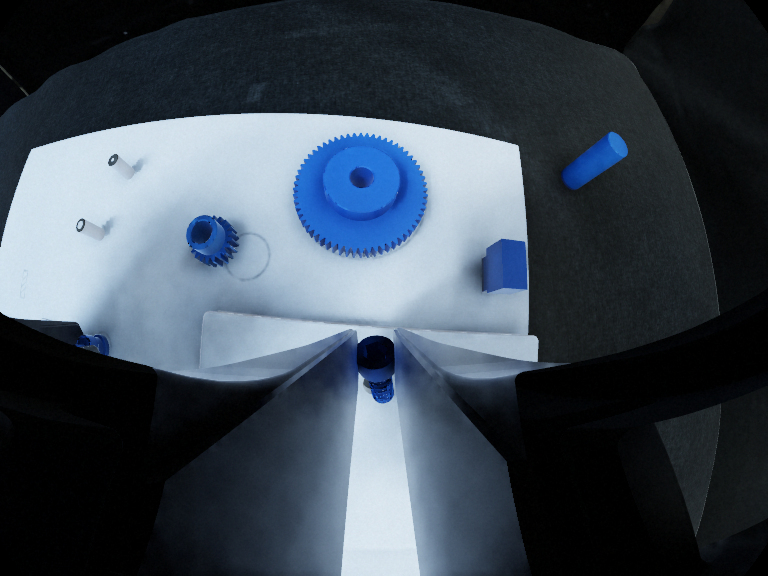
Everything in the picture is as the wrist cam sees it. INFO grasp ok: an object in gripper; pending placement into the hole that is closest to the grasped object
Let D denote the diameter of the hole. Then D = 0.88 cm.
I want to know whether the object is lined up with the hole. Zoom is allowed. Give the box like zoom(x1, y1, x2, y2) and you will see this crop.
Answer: zoom(300, 340, 460, 500)
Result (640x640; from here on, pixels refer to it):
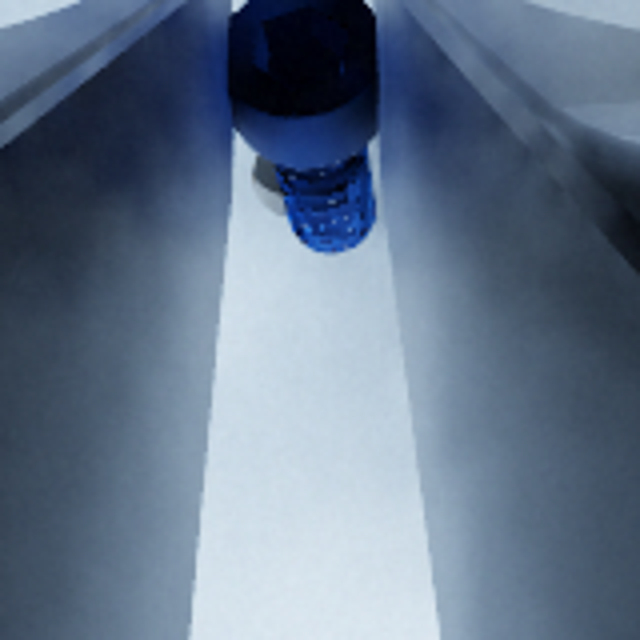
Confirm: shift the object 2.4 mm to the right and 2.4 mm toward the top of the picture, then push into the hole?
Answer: Not yet. That move goes the wrong way. Swing the object's tail end 9.8° to the right and 37.2° toward the bottom of the picture, pivoting on its leading end. Move the object 2.4 mm to the left and 2.4 mm toward the top of the picture. Then guide it straight in.
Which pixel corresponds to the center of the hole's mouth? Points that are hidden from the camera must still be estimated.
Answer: (298,174)
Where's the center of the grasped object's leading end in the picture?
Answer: (332,214)
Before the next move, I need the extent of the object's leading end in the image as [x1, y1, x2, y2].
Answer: [288, 176, 376, 253]
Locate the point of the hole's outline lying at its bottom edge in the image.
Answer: (298,218)
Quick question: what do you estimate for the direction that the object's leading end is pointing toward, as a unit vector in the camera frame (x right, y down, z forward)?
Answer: [0.08, 0.72, 0.69]
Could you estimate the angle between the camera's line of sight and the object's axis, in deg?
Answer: 27.3°
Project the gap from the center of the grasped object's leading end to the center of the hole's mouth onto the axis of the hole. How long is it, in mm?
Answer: Unclear when looking along the axis: about 0 to 13 mm. A look from the side would settle it.
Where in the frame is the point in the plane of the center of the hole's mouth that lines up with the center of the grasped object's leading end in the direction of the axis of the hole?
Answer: (321,197)
